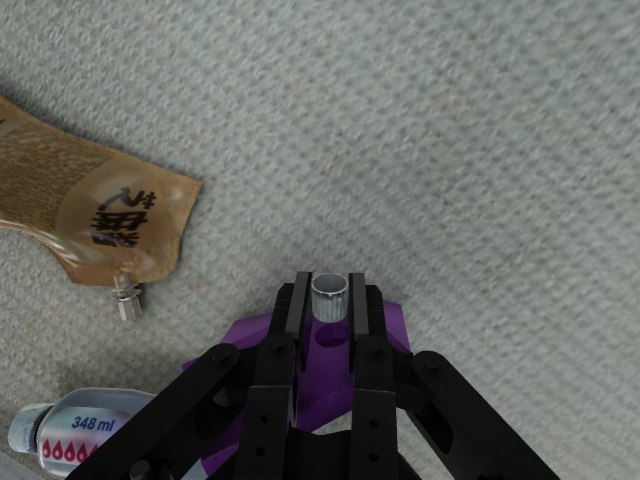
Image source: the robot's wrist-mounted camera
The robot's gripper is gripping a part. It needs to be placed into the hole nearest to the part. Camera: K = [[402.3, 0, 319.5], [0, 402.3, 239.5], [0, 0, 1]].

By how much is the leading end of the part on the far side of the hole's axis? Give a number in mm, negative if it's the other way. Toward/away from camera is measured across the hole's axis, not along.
-4.8
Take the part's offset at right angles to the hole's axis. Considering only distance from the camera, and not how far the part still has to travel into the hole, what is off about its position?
It is too close to the camera
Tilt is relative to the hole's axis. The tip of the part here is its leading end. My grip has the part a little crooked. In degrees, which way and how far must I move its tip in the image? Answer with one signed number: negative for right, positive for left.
-10°
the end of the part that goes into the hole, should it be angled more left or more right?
right
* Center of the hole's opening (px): [332, 334]
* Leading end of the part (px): [329, 312]
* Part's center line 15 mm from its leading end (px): [329, 284]
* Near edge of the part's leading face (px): [332, 324]
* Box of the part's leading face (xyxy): [312, 302, 347, 324]
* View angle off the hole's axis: 50°
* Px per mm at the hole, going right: 2.1
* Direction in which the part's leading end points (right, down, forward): [0.02, 0.88, 0.47]
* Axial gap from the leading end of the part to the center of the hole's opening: 16.1 mm
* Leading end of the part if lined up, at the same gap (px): [326, 306]
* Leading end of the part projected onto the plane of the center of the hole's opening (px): [336, 340]
